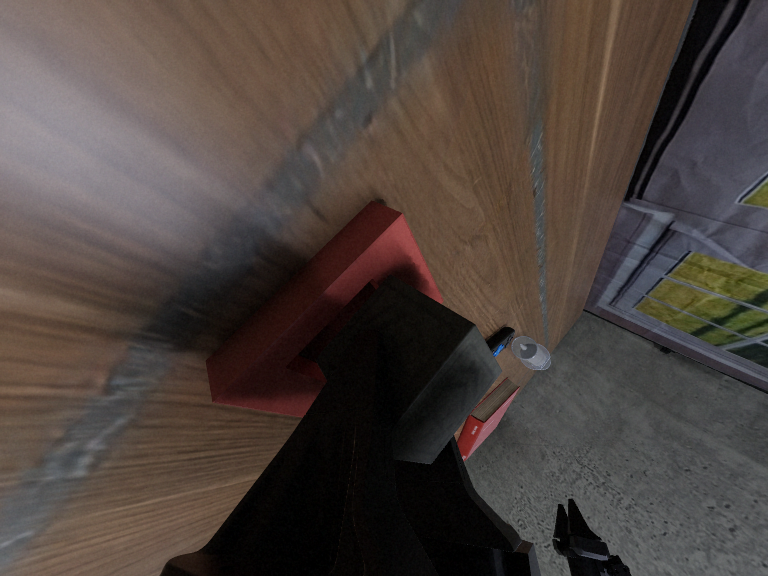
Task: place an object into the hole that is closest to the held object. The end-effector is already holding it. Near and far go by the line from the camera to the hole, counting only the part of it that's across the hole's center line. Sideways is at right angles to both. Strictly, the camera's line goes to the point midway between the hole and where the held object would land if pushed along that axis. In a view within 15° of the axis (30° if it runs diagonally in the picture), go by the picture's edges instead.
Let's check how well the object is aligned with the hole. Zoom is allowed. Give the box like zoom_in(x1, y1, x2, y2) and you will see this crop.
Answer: zoom_in(210, 170, 490, 450)
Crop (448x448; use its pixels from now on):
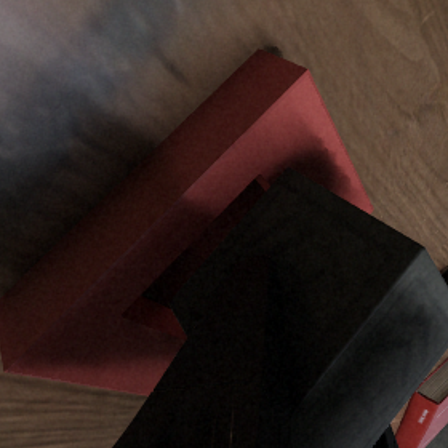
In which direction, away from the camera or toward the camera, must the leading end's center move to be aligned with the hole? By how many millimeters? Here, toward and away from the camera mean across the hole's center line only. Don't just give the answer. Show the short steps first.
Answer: Leading end at [272, 266], hole at [236, 274]
Gap along the axis ≈ 9.3 mm
Pushed straight in, it lands at [257, 251]
Its miss has a component of 2.7 px toward the camera
Scale that way ≈ 1.62 px/mm
Offset = 2.7 / 1.62 = 1.7 mm
Final answer: Away, 1.7 mm
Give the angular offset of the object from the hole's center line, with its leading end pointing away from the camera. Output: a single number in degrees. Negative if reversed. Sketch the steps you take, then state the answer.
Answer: If it were straight, the object would be seen about 56° from end-on
It's seen about 49° from end-on
Its back end leans 56 - 49 = 7° toward the camera, so its leading end points away from the camera
Final answer: 7
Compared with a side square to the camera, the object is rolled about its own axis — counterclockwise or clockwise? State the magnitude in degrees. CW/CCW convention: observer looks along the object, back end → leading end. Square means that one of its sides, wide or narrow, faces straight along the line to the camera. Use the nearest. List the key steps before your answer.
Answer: Across its leading end, its midline runs from [219, 328] to [323, 207]
Square to the camera, that would run from [215, 326] to [325, 210]
So it's rolled about 4° counterclockwise
Final answer: Counterclockwise, 4°
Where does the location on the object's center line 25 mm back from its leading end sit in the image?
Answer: [317, 310]
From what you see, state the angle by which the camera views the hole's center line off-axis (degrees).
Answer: 54°
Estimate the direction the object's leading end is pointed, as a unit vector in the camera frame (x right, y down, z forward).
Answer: [-0.56, -0.38, 0.74]
